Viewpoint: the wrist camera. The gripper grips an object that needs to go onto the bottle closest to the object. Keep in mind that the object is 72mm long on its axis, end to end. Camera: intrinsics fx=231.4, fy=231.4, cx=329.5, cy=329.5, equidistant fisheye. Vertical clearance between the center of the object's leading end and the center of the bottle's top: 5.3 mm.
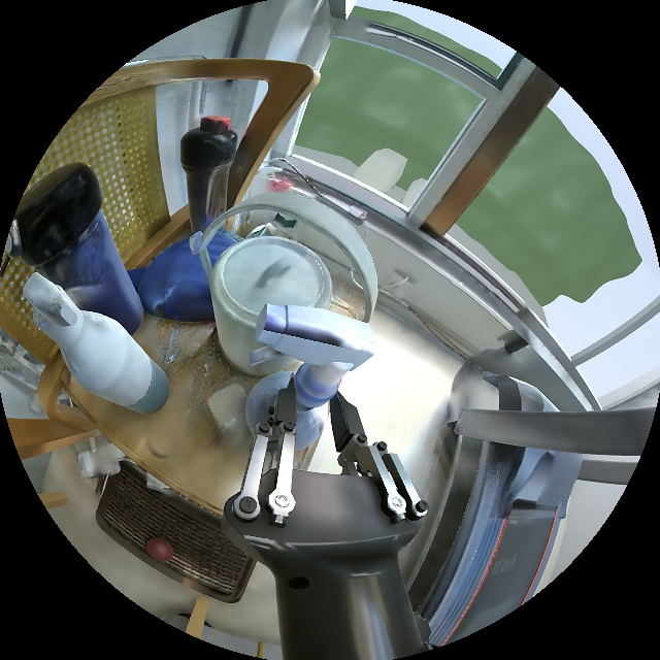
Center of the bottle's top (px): (302, 395)
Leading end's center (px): (311, 388)
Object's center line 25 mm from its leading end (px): (323, 373)
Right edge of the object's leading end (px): (330, 390)
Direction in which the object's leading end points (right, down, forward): [-0.40, 0.60, 0.69]
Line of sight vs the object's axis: 32°
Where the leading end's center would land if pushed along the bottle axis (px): (309, 389)

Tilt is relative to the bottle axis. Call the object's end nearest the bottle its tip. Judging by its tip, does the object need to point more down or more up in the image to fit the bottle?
up

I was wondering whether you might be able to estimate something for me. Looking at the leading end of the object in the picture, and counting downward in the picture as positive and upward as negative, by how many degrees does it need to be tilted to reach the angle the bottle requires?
-11°

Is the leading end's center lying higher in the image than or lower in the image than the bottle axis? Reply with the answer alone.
Higher

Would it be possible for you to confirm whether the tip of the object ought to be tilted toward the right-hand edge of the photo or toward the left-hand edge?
It ought to be tilted toward the right-hand edge.
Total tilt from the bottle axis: 12°
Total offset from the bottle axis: 7.4 mm
